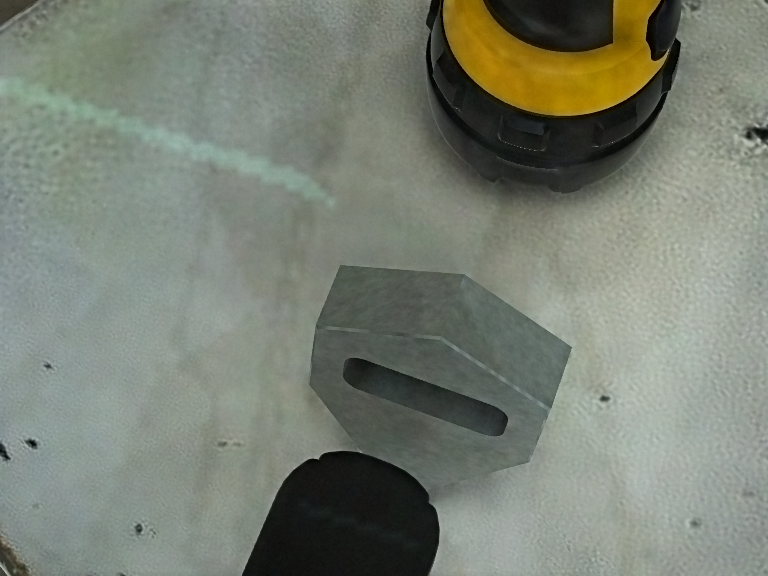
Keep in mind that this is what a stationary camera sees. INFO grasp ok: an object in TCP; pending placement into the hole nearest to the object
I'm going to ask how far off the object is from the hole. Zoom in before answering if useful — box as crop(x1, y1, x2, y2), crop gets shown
crop(260, 246, 590, 576)
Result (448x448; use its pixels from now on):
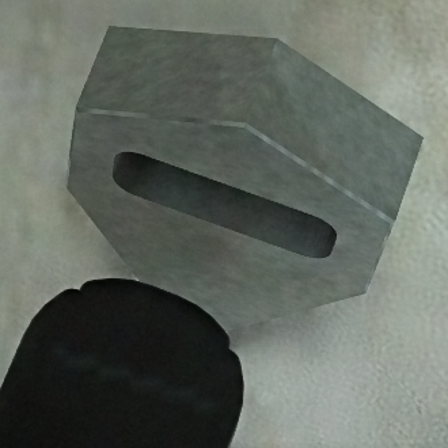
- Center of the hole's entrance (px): (223, 205)
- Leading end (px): (164, 296)
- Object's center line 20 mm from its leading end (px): (121, 401)
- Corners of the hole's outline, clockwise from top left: (116, 145), (341, 225), (327, 264), (109, 186)
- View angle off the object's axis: 71°
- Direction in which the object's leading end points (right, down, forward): [0.36, -0.84, 0.40]
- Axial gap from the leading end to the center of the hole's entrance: 1.8 cm
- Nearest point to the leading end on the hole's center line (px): (189, 296)
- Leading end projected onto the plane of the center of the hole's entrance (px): (198, 205)

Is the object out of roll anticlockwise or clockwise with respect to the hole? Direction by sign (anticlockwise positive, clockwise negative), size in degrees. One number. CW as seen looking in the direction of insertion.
0

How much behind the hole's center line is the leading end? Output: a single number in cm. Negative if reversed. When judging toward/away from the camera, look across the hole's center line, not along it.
0.4

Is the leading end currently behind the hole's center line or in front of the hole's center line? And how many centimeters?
Behind, 0.4 cm

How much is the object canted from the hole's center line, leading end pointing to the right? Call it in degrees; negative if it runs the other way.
1

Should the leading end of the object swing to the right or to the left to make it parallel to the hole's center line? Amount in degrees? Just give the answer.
Left, 1°

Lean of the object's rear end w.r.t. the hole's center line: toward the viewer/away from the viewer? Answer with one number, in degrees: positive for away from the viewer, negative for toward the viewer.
2

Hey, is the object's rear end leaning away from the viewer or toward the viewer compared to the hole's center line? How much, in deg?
Away, 2°
